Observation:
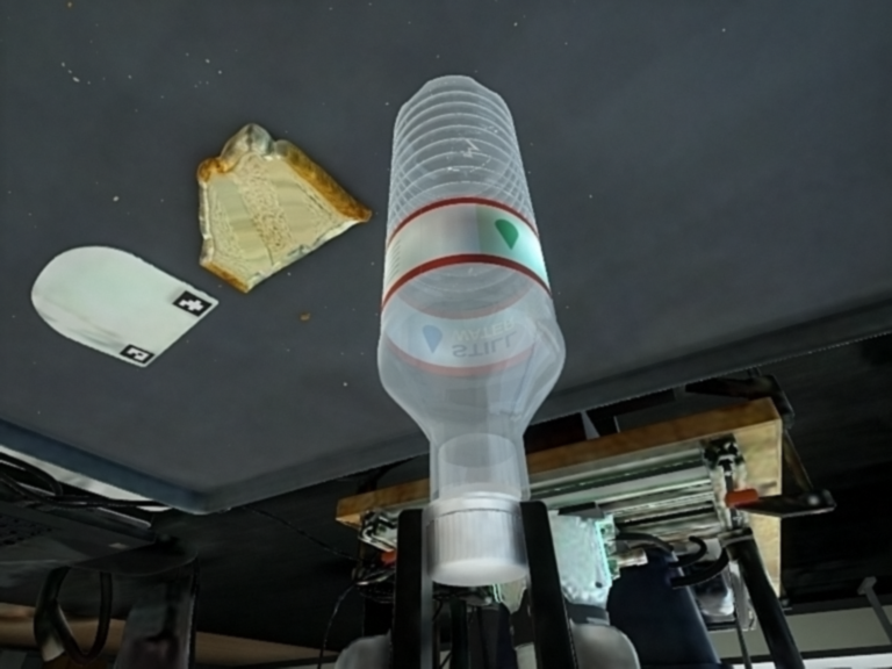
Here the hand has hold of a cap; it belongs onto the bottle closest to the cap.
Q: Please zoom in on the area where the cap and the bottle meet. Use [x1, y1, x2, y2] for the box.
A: [380, 400, 580, 600]
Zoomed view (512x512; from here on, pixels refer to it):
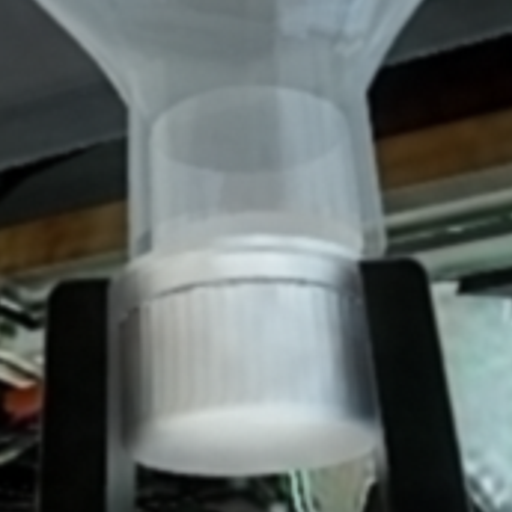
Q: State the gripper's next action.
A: Shift the cap 2 mm right. Then push it straight on.
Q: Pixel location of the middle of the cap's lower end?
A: (241, 277)
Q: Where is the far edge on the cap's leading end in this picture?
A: (245, 318)
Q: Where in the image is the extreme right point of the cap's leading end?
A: (374, 270)
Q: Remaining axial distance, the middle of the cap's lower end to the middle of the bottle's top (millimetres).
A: 3 mm
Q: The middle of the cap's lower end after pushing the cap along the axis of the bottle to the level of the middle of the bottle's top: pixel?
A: (240, 253)
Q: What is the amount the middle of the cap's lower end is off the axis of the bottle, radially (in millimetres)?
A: 2
